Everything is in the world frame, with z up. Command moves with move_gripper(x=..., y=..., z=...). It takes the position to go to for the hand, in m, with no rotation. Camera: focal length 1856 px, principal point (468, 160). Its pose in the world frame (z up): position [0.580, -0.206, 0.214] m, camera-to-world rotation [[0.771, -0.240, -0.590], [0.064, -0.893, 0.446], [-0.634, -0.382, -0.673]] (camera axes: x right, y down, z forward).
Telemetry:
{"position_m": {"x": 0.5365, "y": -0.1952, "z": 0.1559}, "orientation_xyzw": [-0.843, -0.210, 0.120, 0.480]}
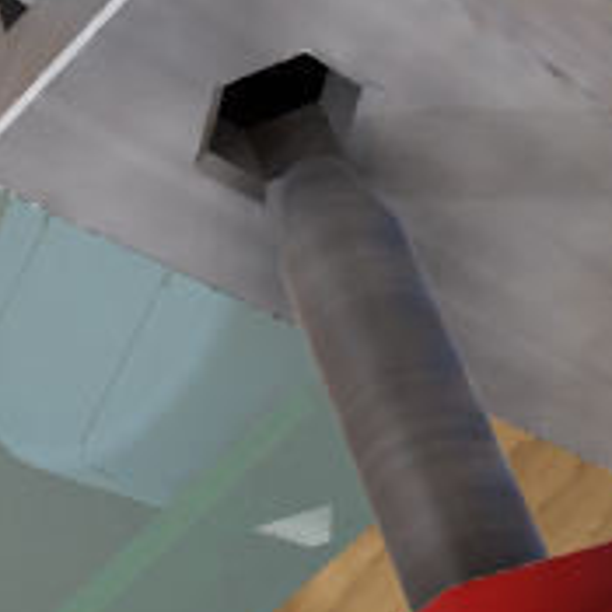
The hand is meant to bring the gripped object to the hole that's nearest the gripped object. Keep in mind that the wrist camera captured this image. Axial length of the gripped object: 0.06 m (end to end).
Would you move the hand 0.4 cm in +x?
move_gripper(x=0.5405, y=-0.1952, z=0.1559)
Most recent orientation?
[-0.843, -0.210, 0.120, 0.480]
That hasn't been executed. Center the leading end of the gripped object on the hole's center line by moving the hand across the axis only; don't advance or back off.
move_gripper(x=0.5371, y=-0.1948, z=0.1573)
